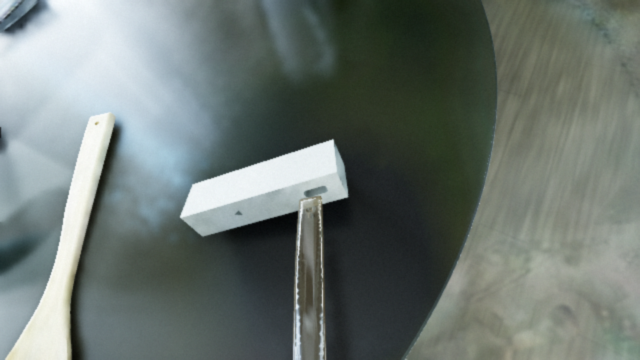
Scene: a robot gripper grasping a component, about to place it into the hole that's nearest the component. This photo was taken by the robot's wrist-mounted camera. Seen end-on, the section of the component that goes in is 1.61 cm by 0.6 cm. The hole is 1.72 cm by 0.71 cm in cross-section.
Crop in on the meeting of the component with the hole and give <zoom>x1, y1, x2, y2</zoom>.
<zoom>250, 160, 350, 260</zoom>
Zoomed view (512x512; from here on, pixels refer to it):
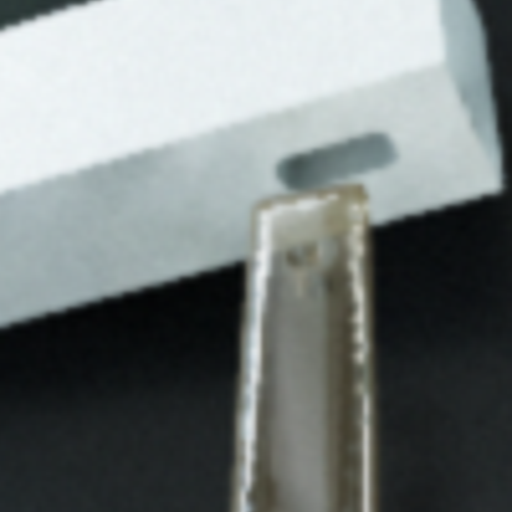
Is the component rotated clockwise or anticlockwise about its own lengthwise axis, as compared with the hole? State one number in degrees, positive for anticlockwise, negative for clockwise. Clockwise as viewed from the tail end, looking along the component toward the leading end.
-8
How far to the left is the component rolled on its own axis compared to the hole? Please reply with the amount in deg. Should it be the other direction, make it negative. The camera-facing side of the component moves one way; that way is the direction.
-8
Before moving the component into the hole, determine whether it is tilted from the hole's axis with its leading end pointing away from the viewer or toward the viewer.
away
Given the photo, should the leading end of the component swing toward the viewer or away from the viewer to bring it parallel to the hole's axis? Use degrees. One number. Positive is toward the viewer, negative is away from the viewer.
6
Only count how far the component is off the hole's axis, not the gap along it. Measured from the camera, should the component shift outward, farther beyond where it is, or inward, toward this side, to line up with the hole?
Inward
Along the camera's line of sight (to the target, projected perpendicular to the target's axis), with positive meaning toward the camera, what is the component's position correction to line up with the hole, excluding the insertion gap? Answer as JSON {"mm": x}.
{"mm": 2.2}
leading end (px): (310, 199)
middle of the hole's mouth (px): (336, 162)
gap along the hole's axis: 0.0047 m
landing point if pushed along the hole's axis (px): (310, 173)
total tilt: 6°
